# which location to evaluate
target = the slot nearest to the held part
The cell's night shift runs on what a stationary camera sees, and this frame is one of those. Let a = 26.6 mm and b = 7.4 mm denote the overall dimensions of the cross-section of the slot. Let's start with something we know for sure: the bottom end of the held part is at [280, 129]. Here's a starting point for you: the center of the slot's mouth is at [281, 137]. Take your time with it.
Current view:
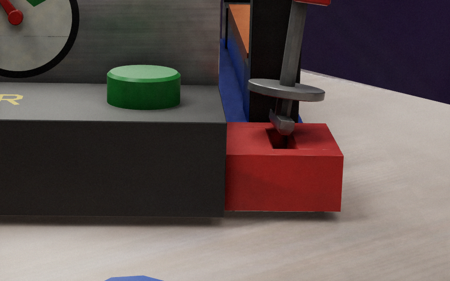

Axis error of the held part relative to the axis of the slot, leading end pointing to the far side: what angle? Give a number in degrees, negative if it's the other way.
-6

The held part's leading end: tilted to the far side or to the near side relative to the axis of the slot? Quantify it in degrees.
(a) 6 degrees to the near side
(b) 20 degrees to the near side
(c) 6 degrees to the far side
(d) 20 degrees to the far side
a

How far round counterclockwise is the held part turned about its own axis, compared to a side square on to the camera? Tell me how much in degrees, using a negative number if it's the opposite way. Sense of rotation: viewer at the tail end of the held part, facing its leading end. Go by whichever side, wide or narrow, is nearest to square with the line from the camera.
10

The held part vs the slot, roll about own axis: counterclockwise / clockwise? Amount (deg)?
Counterclockwise, 2 degrees

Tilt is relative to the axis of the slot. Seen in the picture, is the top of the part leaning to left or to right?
right

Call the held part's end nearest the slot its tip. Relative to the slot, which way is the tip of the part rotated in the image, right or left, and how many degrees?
Left, 6 degrees
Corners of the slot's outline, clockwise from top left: [266, 127], [288, 128], [297, 148], [273, 148]
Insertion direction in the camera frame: [-0.03, 0.97, 0.26]
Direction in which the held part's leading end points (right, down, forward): [-0.15, 0.98, 0.17]
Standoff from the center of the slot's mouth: 2.1 mm
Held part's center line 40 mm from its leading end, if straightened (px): [284, 11]
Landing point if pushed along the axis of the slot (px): [279, 135]
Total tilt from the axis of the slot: 9 degrees
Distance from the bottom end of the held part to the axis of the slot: 3.3 mm
